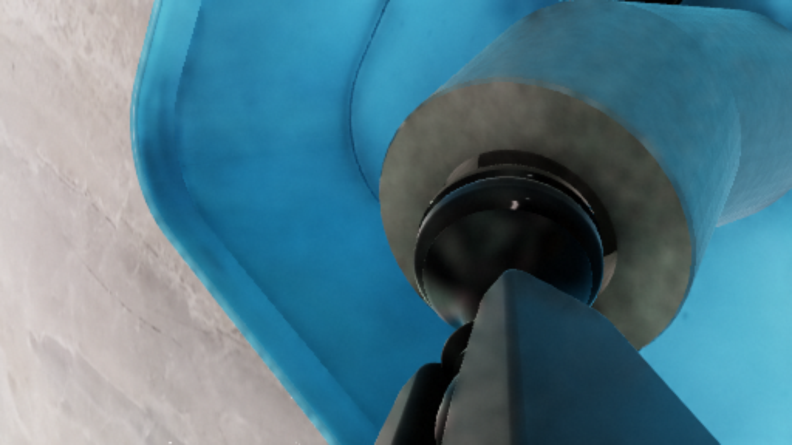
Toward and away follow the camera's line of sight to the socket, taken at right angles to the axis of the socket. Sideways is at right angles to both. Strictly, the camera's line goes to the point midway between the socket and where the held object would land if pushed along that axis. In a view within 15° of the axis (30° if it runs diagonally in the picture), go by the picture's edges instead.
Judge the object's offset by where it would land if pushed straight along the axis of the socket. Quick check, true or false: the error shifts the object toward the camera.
True
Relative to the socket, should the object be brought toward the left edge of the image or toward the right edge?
It should be brought toward the right edge.
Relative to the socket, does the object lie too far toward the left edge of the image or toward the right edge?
It lies too far toward the left edge.
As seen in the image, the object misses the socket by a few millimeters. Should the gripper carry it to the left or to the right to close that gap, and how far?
To the right, 1.0 mm
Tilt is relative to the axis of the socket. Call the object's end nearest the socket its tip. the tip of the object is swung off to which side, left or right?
left
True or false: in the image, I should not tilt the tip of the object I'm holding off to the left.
True
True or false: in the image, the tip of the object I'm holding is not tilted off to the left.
False
